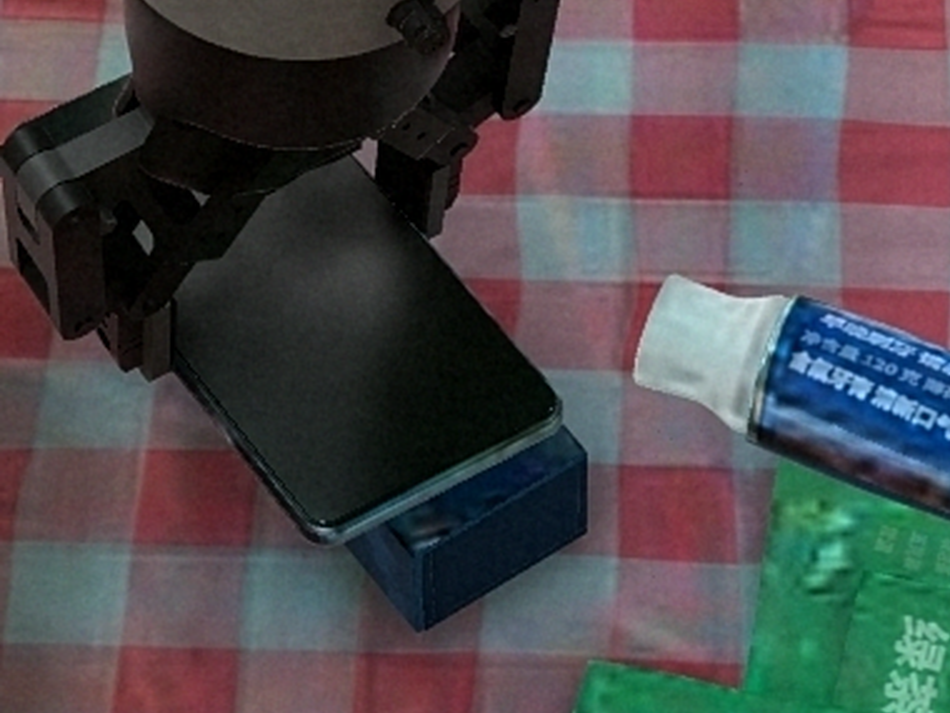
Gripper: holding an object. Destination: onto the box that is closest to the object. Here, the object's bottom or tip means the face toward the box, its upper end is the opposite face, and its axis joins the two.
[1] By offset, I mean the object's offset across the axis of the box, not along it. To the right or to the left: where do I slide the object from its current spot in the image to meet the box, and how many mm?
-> To the right, 13.8 mm

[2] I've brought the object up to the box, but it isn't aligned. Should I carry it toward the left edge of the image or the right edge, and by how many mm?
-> The right edge, 13.8 mm

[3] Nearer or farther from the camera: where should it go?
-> farther

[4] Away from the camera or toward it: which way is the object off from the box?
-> toward
